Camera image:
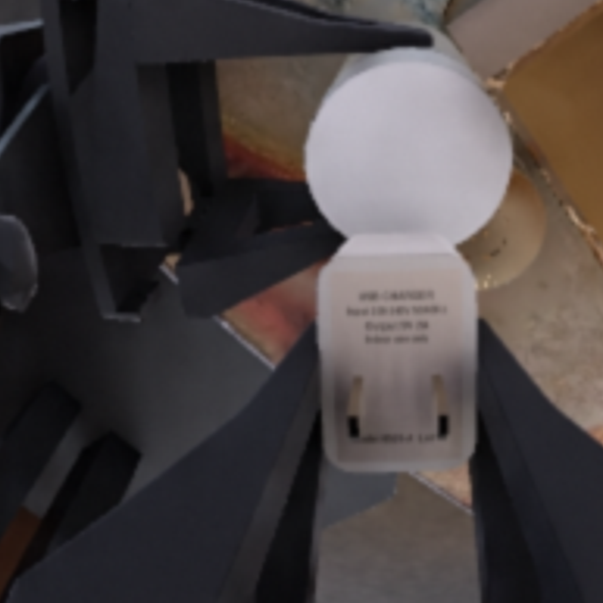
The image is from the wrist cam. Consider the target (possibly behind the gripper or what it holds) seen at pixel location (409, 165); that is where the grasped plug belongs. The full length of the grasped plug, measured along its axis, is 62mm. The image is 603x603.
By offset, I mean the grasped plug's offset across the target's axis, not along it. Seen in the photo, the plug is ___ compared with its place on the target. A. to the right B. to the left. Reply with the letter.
B

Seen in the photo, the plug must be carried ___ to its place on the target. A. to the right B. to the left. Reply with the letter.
A

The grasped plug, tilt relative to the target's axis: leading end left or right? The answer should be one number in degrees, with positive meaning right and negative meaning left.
-1

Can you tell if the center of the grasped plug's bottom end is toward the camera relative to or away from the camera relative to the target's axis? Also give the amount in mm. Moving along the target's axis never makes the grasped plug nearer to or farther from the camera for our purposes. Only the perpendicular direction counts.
away, 34 mm

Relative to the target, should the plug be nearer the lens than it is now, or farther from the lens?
Nearer

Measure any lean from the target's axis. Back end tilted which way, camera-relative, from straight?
Toward the camera.

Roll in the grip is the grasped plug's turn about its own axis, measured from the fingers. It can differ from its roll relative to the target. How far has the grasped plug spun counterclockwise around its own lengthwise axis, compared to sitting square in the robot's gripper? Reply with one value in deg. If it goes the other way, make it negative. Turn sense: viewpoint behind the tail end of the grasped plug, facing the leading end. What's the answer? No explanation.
1
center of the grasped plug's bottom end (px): (397, 311)
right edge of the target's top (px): (512, 162)
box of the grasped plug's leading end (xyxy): [342, 231, 451, 386]
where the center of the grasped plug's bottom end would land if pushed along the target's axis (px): (397, 287)
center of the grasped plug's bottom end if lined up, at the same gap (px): (410, 183)
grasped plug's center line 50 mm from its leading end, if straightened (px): (396, 466)
